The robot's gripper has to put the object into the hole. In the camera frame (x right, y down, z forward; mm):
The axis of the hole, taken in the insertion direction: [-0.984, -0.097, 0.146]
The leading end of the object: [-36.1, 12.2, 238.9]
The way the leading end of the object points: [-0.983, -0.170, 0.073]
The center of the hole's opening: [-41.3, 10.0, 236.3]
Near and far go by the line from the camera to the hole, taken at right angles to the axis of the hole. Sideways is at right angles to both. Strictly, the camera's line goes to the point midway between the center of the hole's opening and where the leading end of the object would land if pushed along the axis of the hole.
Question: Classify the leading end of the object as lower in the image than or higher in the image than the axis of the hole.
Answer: lower
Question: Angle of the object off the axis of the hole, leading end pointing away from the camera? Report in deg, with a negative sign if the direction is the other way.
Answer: -4.5
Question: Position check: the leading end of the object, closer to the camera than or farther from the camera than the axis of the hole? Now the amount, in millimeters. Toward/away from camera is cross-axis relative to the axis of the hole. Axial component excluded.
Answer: 3.5 mm farther
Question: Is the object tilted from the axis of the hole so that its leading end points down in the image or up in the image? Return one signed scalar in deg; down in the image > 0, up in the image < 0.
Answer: -3.9
